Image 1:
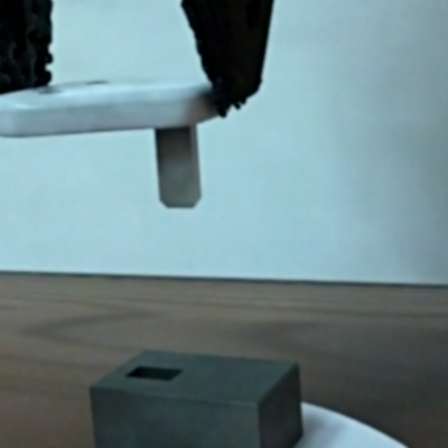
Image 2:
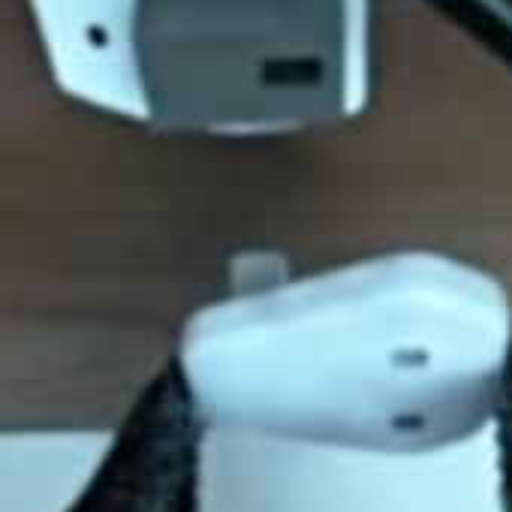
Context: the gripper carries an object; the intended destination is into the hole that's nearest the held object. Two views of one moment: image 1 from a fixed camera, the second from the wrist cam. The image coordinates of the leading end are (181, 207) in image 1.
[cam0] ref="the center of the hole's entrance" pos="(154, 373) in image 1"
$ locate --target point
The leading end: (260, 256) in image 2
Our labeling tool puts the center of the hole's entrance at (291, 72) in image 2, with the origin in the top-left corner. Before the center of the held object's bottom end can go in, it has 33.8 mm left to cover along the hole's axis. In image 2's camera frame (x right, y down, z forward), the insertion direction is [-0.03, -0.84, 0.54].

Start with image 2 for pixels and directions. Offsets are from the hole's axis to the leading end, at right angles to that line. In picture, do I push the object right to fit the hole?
Yes
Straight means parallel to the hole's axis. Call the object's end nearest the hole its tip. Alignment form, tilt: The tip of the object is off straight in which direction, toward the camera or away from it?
The tip is off straight by 2.8° away from the camera.
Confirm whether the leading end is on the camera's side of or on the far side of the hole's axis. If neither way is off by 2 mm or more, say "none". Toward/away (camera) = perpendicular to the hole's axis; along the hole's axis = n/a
Far side
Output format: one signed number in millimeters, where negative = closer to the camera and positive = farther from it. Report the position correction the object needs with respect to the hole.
-7.2
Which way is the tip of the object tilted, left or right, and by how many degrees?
Right, 2.1 degrees
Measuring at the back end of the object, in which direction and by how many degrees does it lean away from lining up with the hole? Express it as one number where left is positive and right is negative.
+2.1°
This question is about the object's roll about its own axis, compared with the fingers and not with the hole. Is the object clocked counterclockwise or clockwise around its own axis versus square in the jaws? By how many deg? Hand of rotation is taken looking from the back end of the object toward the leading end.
1.7 deg counterclockwise
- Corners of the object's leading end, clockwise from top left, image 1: (160, 209), (167, 205), (201, 205), (194, 209)
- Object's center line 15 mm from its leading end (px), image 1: (176, 135)
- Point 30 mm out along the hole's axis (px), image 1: (141, 231)
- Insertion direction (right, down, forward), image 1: [0.08, 0.98, 0.16]
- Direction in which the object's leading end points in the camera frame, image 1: [0.07, 0.97, 0.22]
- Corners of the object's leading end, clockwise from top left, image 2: (234, 250), (283, 248), (285, 262), (238, 264)
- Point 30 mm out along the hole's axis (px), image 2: (294, 209)
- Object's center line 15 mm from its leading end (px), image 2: (256, 336)
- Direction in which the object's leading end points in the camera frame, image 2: [0.00, -0.82, 0.58]
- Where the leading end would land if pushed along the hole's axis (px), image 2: (260, 100)
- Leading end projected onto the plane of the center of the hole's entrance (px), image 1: (193, 364)
